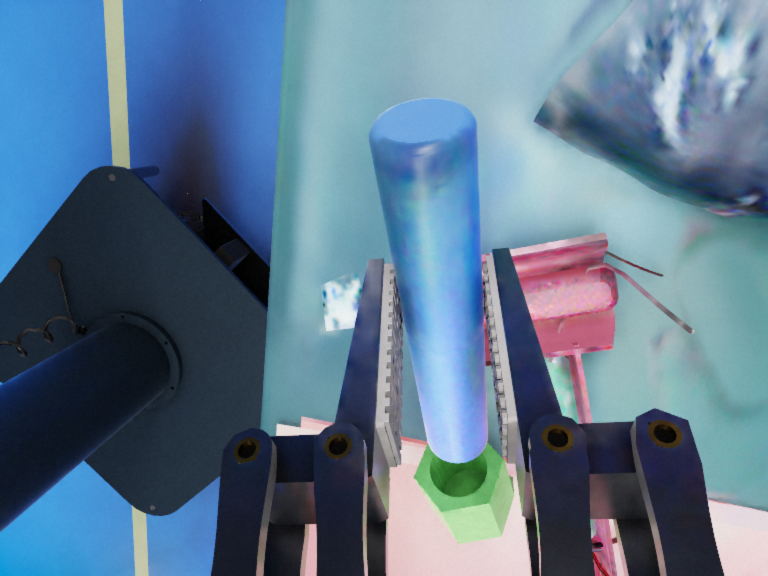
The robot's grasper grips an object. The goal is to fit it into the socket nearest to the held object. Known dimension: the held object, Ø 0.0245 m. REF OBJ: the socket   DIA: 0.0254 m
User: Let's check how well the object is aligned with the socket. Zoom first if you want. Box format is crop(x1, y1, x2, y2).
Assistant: crop(310, 326, 560, 576)
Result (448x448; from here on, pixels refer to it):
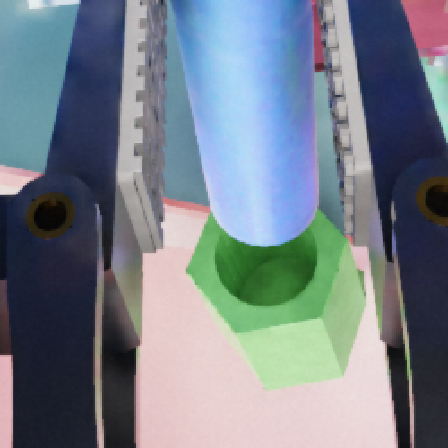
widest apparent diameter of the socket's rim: 104 px
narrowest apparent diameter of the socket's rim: 100 px
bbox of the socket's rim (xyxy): [214, 206, 317, 307]
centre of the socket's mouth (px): (265, 254)

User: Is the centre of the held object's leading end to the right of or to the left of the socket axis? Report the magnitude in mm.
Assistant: 4.6 mm right

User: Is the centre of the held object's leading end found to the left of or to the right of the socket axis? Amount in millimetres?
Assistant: 4.6 mm right

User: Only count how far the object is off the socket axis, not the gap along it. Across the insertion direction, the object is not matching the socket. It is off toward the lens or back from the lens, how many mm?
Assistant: Back from the lens, 0.7 mm.

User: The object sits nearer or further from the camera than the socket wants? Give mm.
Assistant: Further, 0.7 mm.
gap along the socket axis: 24.5 mm
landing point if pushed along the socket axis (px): (281, 245)
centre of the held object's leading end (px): (264, 199)
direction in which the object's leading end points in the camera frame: [0.15, 0.70, 0.70]
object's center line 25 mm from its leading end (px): (257, 140)
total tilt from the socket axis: 7.4°
